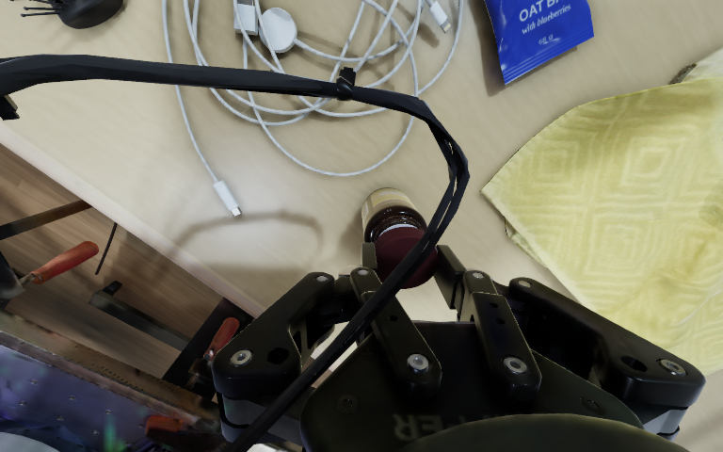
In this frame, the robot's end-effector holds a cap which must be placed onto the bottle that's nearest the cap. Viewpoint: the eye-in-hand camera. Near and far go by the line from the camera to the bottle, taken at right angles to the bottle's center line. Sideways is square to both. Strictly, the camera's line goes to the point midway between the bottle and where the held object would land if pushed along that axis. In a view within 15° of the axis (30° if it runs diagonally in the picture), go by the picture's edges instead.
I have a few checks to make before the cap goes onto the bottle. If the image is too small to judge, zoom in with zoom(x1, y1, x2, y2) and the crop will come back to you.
zoom(340, 180, 460, 300)
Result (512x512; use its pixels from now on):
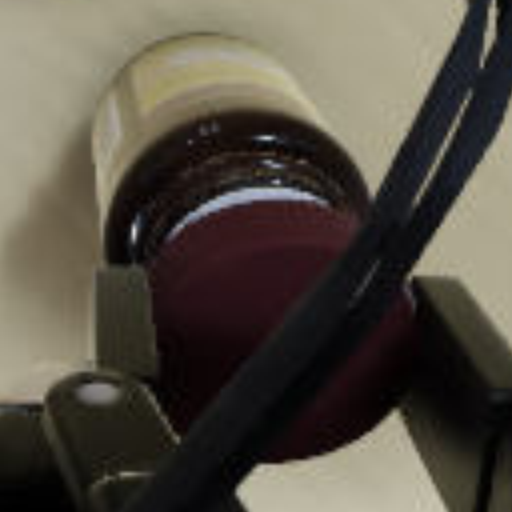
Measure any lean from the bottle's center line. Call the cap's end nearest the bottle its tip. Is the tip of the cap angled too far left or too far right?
Too far right
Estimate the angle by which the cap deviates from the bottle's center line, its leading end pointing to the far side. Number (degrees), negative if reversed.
-10
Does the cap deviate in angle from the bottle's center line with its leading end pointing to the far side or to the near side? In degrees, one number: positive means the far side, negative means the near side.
-10
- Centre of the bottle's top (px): (262, 297)
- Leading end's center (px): (268, 315)
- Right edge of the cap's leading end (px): (404, 273)
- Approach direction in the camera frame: [-0.03, -0.34, 0.94]
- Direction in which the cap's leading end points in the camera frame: [0.00, -0.53, 0.85]
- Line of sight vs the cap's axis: 38°
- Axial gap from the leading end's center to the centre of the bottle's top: 5.5 mm
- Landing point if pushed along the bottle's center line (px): (262, 299)
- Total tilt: 12°
